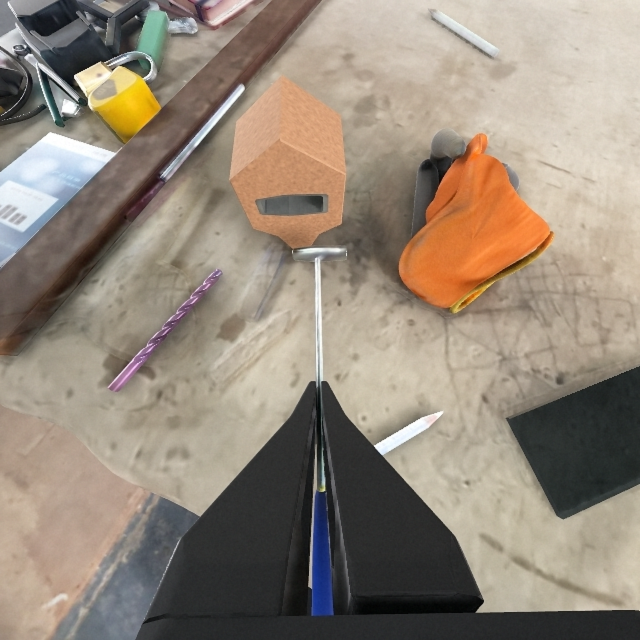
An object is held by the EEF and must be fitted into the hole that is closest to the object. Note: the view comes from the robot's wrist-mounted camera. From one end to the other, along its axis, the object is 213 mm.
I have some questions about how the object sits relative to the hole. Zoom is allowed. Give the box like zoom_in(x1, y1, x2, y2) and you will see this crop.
zoom_in(190, 160, 440, 410)
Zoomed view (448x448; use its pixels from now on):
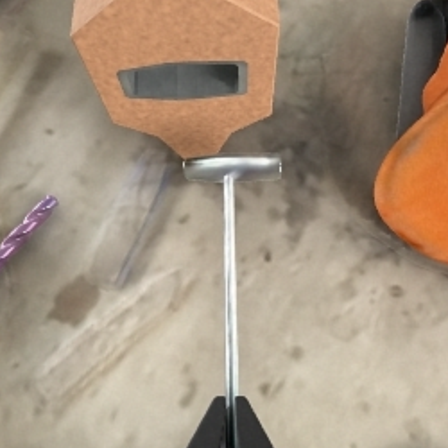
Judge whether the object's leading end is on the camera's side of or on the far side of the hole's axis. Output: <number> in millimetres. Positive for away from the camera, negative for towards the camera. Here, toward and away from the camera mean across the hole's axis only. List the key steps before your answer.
Leading end at (232, 156), hole at (184, 81)
Gap along the axis ≈ 24.0 mm
Pushed straight in, it lands at (230, 107)
Its miss has a component of 25.1 px away from the camera
Scale that way ≈ 1.96 px/mm
Offset = 25.1 / 1.96 = 12.8 mm
Answer: 12.8
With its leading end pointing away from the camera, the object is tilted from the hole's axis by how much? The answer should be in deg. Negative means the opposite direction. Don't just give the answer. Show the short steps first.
If it were straight, the object would be seen about 54° from end-on
It's seen about 48° from end-on
Its back end leans 54 - 48 = 6° towards the camera, so its leading end points away from the camera
Answer: 6
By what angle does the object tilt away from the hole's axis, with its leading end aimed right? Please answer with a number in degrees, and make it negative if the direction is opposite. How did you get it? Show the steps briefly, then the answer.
Leading end at (232, 156)
50 mm back along its center line: (235, 269)
If it were straight, that would be at (237, 274)
The difference has a component of 2.2 px left
At about 2.8 px/mm, that's 2.2 / 2.8 = 0.8 mm
Its back end leans asin(0.8 / 50) = 1° that way, so its leading end points right
Answer: 1
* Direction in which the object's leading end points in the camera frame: [-0.02, -0.92, 0.38]
